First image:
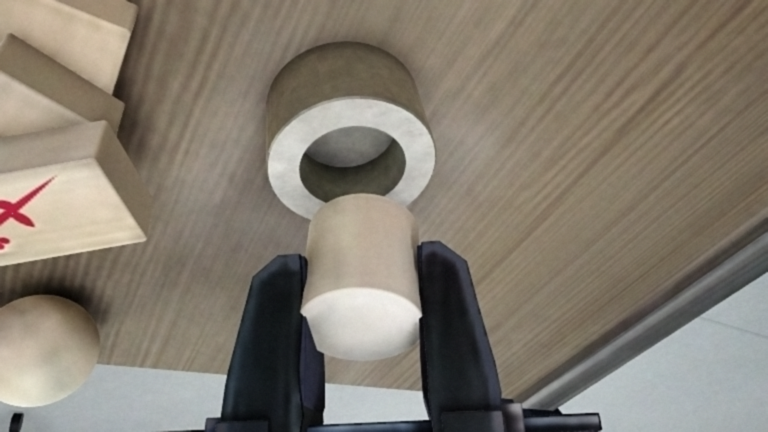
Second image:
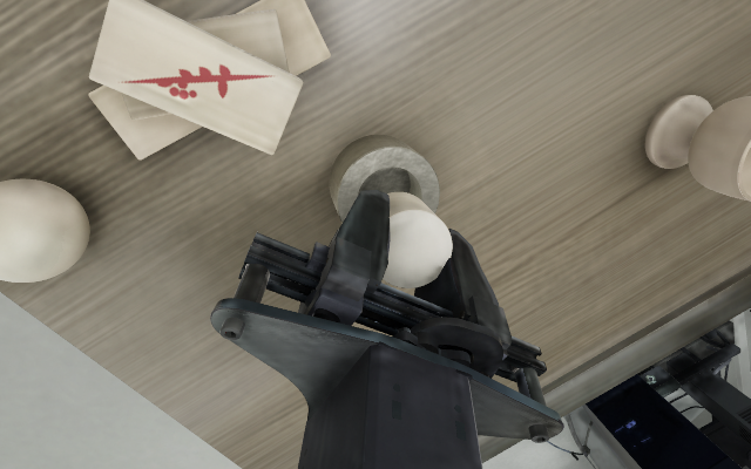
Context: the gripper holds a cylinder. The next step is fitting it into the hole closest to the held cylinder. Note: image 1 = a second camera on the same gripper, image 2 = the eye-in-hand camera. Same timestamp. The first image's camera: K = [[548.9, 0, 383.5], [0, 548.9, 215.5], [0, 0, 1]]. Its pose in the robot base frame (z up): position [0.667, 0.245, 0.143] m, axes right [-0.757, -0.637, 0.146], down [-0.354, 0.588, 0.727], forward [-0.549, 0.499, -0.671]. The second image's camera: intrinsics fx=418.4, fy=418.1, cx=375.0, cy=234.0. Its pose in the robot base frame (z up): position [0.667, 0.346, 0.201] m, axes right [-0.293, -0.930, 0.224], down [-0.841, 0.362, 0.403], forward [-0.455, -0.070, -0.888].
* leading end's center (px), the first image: (363, 233)
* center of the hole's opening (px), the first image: (353, 168)
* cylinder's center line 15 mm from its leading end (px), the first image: (362, 277)
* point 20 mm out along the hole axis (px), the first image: (361, 220)
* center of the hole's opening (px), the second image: (389, 199)
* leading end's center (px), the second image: (397, 226)
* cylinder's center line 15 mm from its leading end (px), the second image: (403, 237)
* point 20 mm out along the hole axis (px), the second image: (402, 215)
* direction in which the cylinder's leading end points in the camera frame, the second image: [-0.13, -0.30, 0.94]
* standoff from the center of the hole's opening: 20 mm
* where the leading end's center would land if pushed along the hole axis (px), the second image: (385, 209)
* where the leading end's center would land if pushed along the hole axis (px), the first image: (355, 181)
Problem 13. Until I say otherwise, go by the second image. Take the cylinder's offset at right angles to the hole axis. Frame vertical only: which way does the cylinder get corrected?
Toward the top
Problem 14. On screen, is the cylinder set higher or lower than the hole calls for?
lower
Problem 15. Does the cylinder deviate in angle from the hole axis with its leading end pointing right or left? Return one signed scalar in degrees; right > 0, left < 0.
6
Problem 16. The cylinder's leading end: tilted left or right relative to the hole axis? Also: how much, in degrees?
6 degrees right
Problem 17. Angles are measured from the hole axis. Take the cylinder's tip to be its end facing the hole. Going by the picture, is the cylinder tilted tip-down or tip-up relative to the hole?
tip-down
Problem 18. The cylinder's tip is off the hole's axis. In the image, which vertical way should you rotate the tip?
Up
